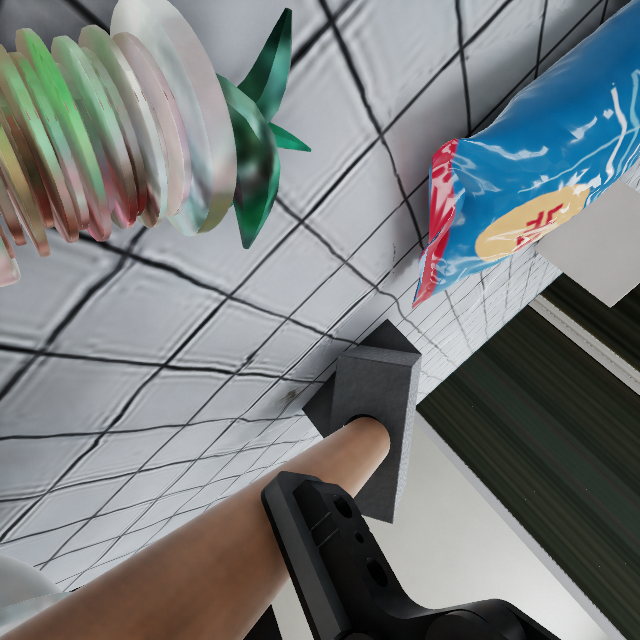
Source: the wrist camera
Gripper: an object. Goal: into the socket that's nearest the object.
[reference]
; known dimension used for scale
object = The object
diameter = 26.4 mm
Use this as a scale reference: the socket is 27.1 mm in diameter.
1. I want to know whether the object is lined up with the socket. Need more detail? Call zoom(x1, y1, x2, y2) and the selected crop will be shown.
zoom(290, 380, 460, 550)
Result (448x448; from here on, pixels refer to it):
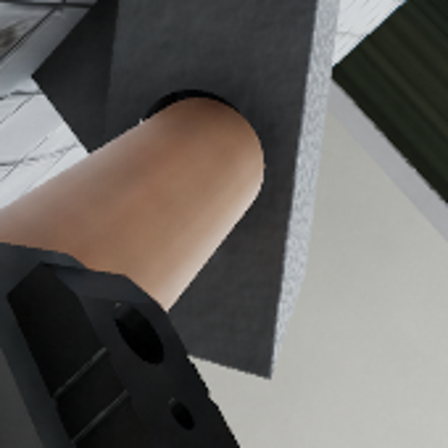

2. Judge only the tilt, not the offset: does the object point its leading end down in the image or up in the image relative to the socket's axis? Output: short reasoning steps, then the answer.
Leading end at (203, 159)
50 mm back along its center line: (133, 221)
If it were straight, that would be at (136, 253)
The difference has a component of 30.8 px up in the image
At about 5.8 px/mm, that's 30.8 / 5.8 = 5.3 mm
Its rear end leans asin(5.3 / 50) = 6° that way, so its leading end points down in the image
Answer: Down
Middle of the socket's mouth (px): (196, 151)
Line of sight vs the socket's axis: 22 deg
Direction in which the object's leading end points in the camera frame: [0.34, 0.07, 0.94]
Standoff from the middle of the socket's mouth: 4.9 mm
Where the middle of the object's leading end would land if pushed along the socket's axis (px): (208, 152)
